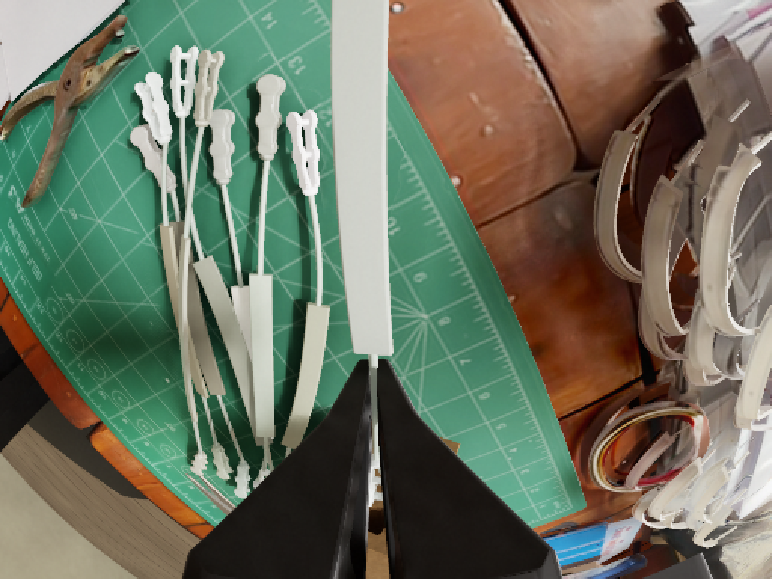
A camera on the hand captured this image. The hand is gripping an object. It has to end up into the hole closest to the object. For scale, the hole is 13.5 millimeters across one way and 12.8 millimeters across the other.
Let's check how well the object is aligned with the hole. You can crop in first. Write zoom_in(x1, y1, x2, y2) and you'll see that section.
zoom_in(320, 390, 480, 550)
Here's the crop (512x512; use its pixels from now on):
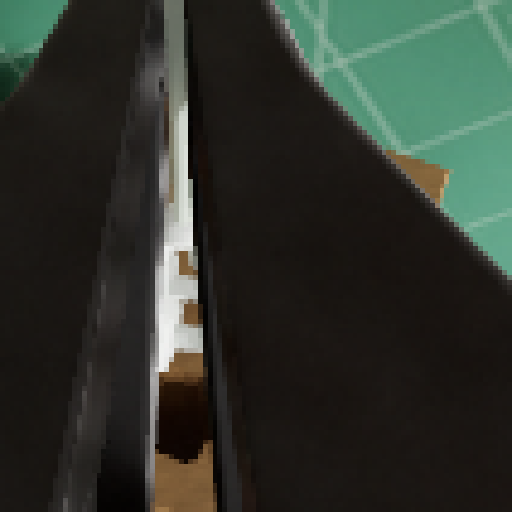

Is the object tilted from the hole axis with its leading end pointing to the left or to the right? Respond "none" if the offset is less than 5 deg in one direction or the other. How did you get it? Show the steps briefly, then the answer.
Leading end at (197, 353)
30 mm back along its center line: (181, 234)
If it were straight, that would be at (241, 209)
The difference has a component of 50.3 px to the left
At about 9.18 px/mm, that's 50.3 / 9.18 = 5.5 mm
Its rear end leans asin(5.5 / 30) = 11° that way, so its leading end points to the right
Answer: Right

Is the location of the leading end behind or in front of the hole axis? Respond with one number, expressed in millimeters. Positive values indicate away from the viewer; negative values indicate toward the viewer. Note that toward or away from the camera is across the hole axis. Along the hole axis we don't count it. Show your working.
Leading end at (197, 353), hole at (167, 408)
Gap along the axis ≈ 5.1 mm
Pushed straight in, it lands at (191, 374)
Its miss has a component of 38.9 px away from the viewer
Scale that way ≈ 6.27 px/mm
Offset = 38.9 / 6.27 = 6.2 mm
Answer: 6.2

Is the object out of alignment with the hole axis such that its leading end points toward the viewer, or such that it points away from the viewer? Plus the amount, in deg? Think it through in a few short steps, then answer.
Leading end at (197, 353)
30 mm back along its center line: (181, 234)
If it were straight, that would be at (241, 209)
The difference has a component of 33.7 px toward the viewer
At about 6.78 px/mm, that's 33.7 / 6.78 = 5.0 mm
Its rear end leans asin(5.0 / 30) = 10° that way, so its leading end points away from the viewer
Answer: Away, 10 deg

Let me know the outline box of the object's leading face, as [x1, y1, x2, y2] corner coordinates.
[151, 321, 243, 387]

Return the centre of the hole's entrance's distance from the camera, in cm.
16.3 cm

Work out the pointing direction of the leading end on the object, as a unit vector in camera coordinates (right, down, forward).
[0.05, 0.85, 0.53]

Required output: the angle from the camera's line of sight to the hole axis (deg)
32 deg

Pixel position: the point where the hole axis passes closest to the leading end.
(173, 388)
